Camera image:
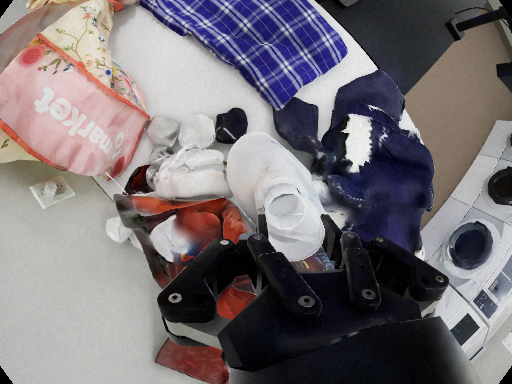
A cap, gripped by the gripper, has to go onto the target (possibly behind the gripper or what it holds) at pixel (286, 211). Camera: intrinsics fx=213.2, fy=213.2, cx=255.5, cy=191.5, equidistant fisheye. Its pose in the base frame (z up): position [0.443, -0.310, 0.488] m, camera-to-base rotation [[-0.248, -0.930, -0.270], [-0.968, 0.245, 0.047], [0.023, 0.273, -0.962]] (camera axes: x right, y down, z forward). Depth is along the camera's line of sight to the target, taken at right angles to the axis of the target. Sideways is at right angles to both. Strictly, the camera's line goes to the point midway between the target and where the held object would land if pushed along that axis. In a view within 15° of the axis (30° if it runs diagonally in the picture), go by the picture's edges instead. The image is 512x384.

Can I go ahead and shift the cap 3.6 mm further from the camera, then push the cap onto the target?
Not yet. Swing the cap's rear end 3.9° to the right and 5.9° nearer to the camera, pivoting on its leading end. Then make that move, and guide it straight on.

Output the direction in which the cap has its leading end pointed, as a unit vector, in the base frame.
[0.11, -0.05, -0.99]

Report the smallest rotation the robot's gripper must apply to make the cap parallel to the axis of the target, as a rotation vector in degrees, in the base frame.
[3, 7, 0]

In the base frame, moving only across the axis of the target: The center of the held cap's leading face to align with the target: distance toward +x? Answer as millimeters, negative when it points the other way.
-3.5
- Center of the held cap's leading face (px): [291, 220]
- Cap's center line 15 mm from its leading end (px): [293, 230]
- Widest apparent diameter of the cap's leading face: 56 px
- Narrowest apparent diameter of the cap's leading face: 47 px
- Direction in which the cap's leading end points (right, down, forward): [0.00, -0.39, 0.92]
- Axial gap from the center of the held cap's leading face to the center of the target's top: 30.4 mm
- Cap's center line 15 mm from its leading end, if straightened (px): [294, 228]
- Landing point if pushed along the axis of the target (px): [285, 207]
